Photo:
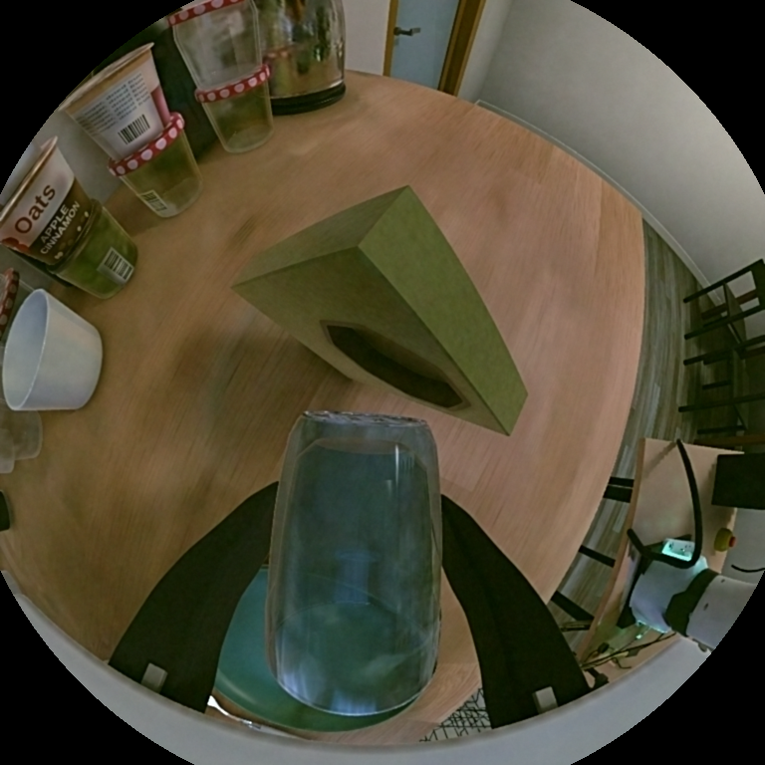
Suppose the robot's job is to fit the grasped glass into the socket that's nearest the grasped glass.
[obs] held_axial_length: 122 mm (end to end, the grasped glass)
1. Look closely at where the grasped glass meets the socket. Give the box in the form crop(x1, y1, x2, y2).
crop(70, 300, 530, 760)
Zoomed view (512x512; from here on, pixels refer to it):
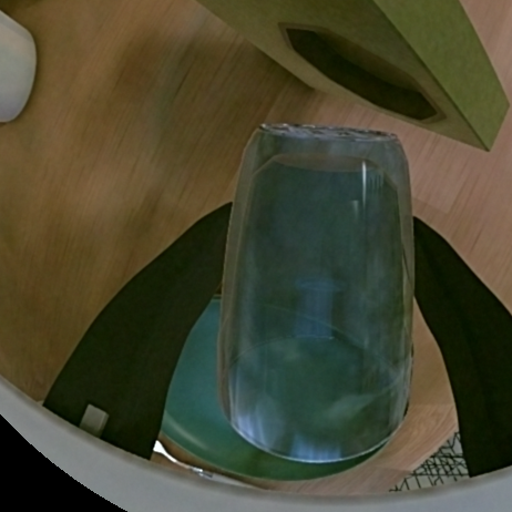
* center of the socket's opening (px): (358, 77)
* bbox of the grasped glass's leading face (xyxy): [256, 123, 398, 137]
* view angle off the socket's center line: 77 deg
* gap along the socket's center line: 20.6 mm
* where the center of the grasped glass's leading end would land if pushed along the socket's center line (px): (357, 77)
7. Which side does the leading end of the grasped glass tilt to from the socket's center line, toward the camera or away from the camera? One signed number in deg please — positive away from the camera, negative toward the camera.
-7
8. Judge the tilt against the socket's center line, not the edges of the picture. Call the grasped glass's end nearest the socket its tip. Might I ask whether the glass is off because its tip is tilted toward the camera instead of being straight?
Yes
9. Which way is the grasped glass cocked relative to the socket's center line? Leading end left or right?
left
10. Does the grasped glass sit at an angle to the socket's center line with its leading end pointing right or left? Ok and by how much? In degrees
26 deg left
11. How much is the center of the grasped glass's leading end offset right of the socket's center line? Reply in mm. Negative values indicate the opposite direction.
-0.4
